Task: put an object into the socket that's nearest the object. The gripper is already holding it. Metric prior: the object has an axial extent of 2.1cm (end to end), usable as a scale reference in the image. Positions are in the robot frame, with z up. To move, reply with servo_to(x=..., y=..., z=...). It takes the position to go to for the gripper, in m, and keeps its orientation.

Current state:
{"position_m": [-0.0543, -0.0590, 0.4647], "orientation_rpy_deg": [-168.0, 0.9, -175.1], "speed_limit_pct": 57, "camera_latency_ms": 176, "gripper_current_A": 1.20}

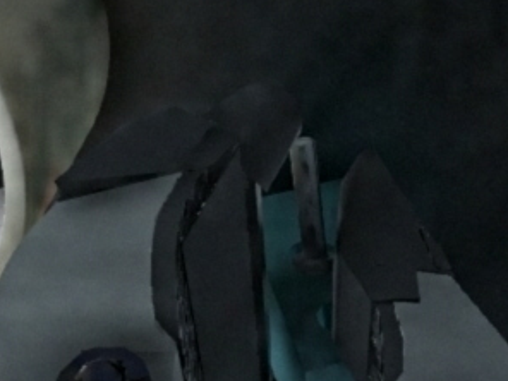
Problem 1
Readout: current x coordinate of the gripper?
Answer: -0.0543 m
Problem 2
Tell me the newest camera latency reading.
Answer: 176 ms
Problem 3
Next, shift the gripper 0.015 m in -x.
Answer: servo_to(x=-0.0693, y=-0.0590, z=0.4647)
